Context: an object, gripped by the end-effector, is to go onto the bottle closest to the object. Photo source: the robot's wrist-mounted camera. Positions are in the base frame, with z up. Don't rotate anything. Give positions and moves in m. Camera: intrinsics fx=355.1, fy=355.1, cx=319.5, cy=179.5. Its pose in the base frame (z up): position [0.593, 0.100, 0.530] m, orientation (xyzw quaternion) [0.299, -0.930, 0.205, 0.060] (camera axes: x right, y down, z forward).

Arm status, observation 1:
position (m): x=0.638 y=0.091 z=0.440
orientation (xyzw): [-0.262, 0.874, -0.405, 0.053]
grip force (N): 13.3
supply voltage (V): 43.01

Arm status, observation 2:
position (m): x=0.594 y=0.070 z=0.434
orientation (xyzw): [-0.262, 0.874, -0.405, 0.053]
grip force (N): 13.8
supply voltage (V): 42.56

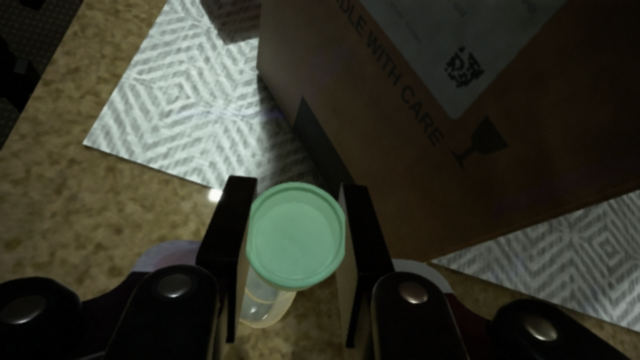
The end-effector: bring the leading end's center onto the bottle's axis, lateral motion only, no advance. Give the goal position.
x=0.594 y=0.076 z=0.434
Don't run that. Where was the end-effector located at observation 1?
x=0.638 y=0.091 z=0.440
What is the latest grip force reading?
13.8 N
